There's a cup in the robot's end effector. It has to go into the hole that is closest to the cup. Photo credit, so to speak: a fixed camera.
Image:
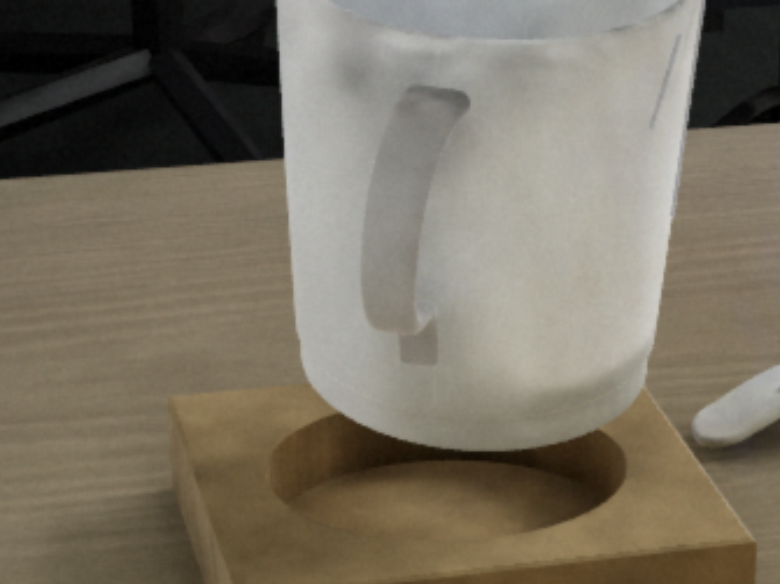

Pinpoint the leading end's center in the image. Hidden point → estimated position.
[474, 358]
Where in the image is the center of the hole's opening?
[447, 465]
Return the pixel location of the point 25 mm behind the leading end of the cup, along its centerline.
[479, 241]
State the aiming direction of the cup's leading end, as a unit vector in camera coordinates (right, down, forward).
[-0.07, 0.81, 0.58]
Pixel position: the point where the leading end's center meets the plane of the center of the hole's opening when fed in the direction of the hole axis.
[476, 453]
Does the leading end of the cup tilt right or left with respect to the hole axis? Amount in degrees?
left, 3°
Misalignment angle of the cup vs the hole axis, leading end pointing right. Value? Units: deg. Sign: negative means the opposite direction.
-3
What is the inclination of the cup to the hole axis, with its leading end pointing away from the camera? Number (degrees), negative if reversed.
10
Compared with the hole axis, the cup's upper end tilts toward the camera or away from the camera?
toward
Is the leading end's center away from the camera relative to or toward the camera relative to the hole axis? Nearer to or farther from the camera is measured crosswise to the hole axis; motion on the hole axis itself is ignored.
away
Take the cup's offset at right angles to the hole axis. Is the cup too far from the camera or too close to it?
Too far from the camera, by 5.5 mm.
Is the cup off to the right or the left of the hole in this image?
The right
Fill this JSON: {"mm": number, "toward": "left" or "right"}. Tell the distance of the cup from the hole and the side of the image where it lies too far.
{"mm": 5.5, "toward": "right"}
